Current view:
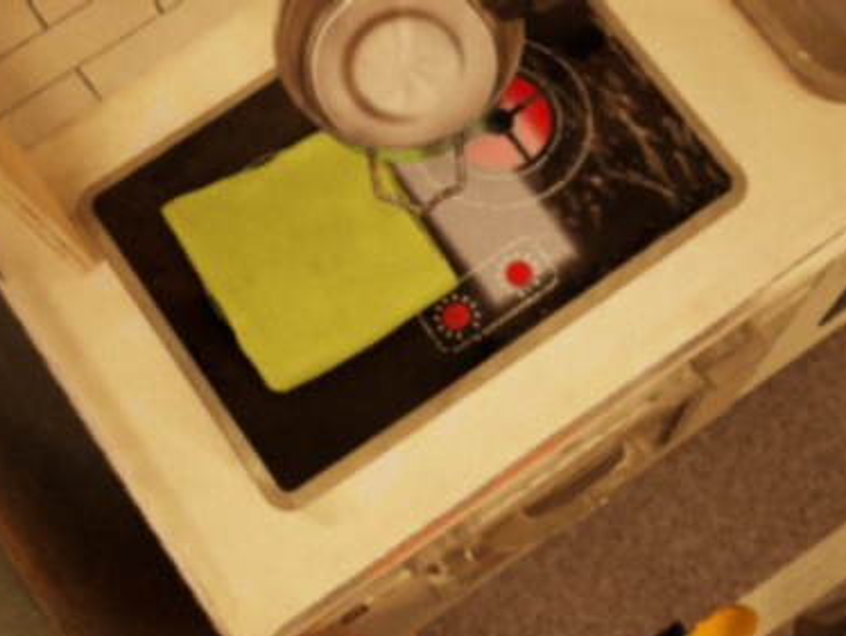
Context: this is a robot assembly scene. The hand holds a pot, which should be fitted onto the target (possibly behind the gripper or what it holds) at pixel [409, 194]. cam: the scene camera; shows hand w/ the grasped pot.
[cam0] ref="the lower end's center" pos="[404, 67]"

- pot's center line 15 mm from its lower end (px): [401, 49]
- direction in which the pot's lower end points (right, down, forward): [0.03, 0.19, 0.98]
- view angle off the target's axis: 23 degrees
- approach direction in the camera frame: [0.03, 0.20, 0.98]
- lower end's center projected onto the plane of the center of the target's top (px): [422, 166]

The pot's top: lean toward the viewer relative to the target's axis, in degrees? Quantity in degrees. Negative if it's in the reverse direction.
1

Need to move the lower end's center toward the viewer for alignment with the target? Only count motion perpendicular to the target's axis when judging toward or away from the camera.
yes
